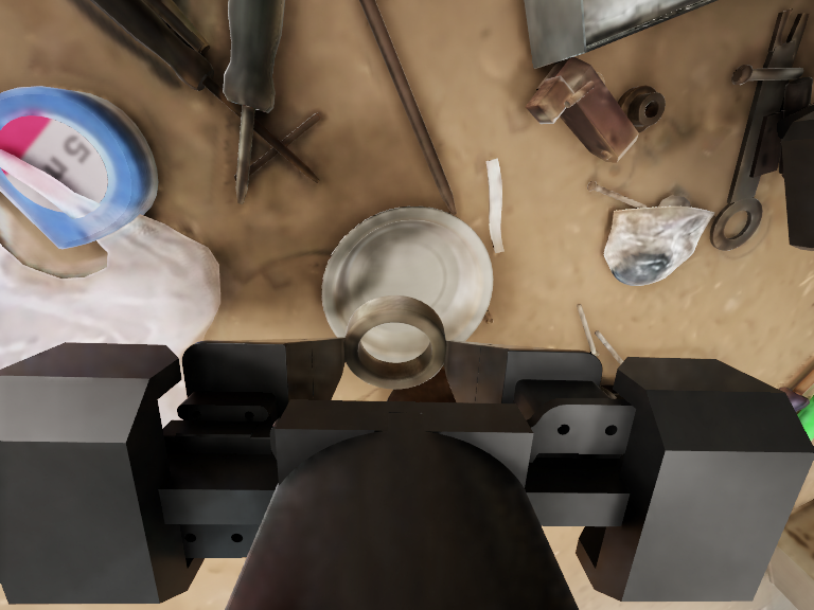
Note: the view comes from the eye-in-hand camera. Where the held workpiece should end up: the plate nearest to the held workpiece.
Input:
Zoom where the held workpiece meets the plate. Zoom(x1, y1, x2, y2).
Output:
zoom(190, 60, 570, 440)
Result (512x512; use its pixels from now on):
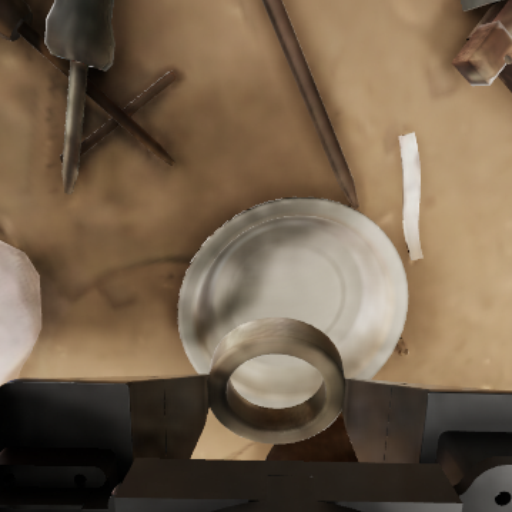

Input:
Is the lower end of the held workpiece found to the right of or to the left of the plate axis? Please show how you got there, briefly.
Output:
Leading end at (276, 371), plate at (298, 317)
Gap along the axis ≈ 37.9 mm
Pushed straight in, it lands at (263, 328)
Its miss has a component of 35.7 px to the left
Scale that way ≈ 2.24 px/mm
Offset = 35.7 / 2.24 = 15.9 mm
=> left

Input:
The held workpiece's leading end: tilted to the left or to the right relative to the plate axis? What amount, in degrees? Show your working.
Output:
Leading end at (276, 371)
10 mm back along its center line: (276, 389)
If it were straight, that would be at (281, 386)
The difference has a component of 5.5 px to the left
At about 2.81 px/mm, that's 5.5 / 2.81 = 2.0 mm
Its back end leans asin(2.0 / 10) = 12° that way, so its leading end points to the right
=> right, 12 degrees

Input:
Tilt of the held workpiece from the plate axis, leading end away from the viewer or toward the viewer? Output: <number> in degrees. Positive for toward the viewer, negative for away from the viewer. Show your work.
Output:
Leading end at (276, 371)
10 mm back along its center line: (276, 389)
If it were straight, that would be at (281, 386)
The difference has a component of 1.6 px away from the viewer
At about 2.34 px/mm, that's 1.6 / 2.34 = 0.7 mm
Its back end leans asin(0.7 / 10) = 4° that way, so its leading end points toward the viewer
=> 4
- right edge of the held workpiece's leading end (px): (340, 355)
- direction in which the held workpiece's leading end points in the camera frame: [-0.02, -0.55, 0.83]
